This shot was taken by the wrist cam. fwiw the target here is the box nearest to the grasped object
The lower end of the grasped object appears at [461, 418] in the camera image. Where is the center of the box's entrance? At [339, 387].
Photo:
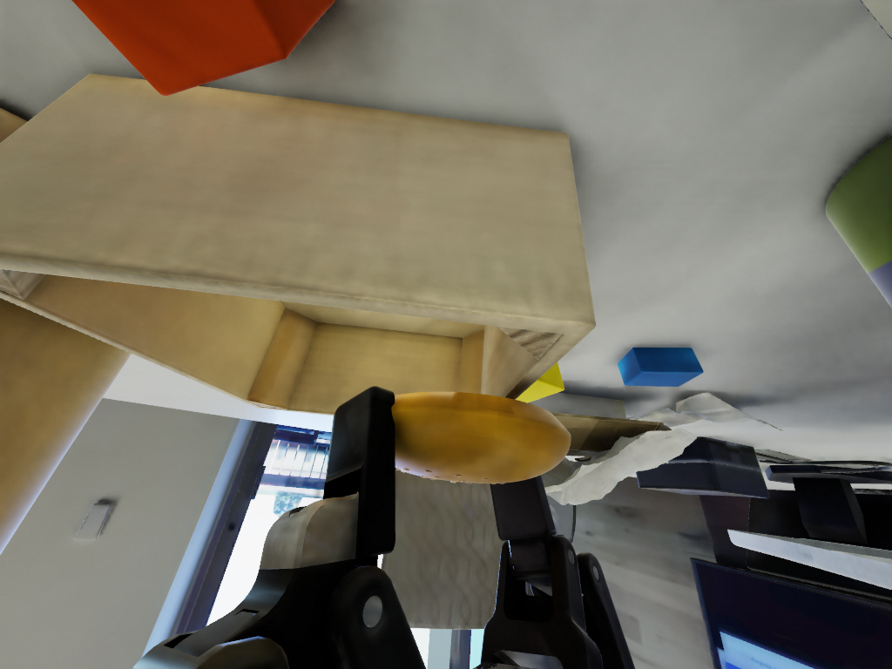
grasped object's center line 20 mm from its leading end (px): [457, 479]
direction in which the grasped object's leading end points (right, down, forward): [0.08, -0.89, 0.46]
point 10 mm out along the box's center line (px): [332, 413]
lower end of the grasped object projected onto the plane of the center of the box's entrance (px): [462, 398]
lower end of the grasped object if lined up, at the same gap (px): [334, 406]
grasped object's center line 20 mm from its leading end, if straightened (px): [457, 479]

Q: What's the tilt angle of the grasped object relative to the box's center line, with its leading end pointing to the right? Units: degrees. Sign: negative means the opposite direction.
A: -1

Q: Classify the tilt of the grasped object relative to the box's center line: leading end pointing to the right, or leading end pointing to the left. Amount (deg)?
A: left, 1°
